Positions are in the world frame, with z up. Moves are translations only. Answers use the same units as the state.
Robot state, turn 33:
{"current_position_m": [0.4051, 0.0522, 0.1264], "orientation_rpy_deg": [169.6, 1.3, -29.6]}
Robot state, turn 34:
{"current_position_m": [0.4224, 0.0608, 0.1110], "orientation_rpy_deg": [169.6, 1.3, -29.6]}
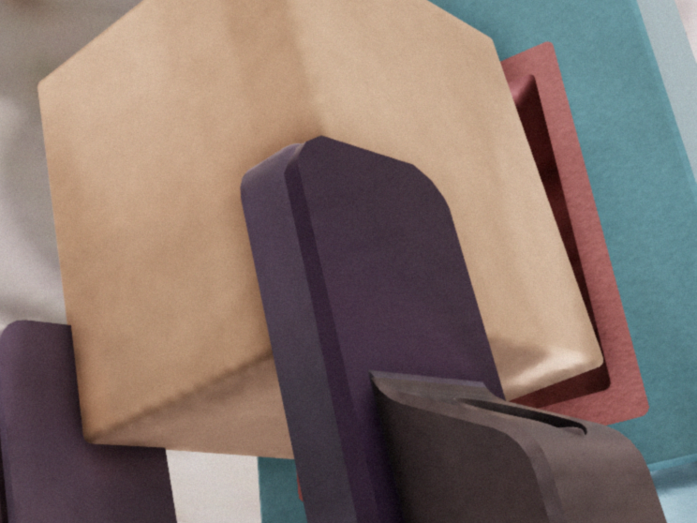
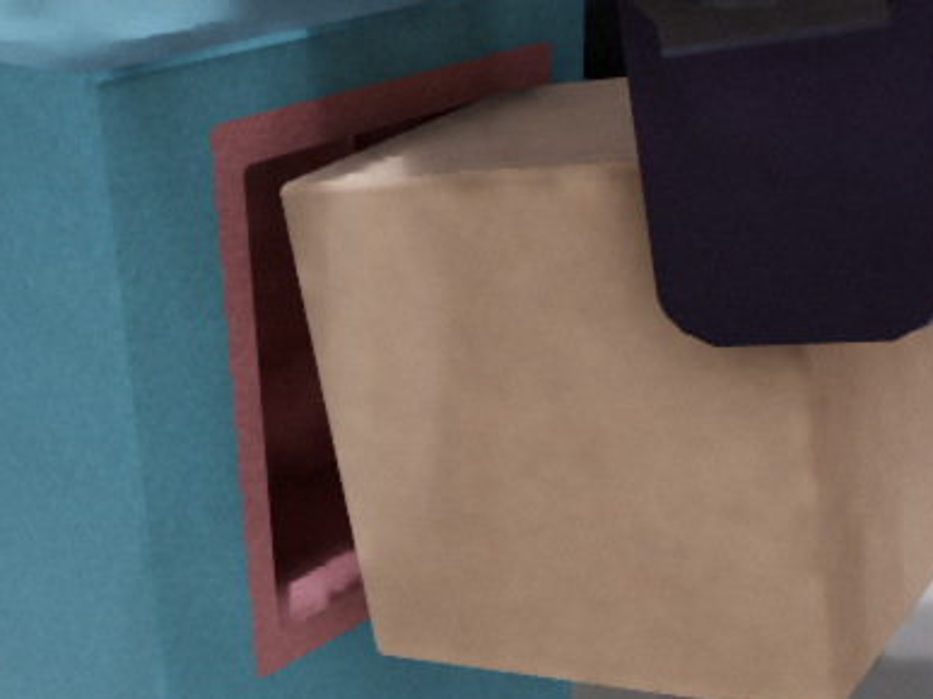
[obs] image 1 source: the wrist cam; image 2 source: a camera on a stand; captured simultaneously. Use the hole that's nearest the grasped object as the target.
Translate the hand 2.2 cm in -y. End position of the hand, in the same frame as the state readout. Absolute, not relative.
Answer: [0.4224, 0.0388, 0.1110]
